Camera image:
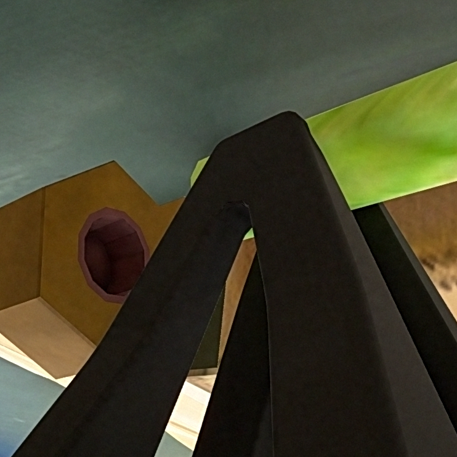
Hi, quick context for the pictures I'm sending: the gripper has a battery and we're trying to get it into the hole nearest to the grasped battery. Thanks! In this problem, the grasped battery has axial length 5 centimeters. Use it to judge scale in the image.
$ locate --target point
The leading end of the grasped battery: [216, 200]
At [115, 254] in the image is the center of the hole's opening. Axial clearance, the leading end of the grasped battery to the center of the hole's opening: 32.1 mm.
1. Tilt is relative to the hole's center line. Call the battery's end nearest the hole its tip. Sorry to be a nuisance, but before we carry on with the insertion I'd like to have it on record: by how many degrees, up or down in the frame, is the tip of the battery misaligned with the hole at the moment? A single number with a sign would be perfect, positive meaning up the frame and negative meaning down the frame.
+2.0°
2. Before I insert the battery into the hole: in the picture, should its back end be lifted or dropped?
Lifted
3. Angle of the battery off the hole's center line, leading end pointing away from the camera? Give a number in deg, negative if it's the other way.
+2.0
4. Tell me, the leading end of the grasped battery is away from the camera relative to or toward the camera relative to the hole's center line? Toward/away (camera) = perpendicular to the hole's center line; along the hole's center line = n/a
toward
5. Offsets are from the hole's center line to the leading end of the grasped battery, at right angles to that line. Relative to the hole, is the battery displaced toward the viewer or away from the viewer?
Toward the viewer
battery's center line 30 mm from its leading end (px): [382, 145]
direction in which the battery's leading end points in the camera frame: [-0.74, 0.36, 0.57]
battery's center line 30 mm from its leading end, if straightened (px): [382, 136]
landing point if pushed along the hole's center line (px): [85, 249]
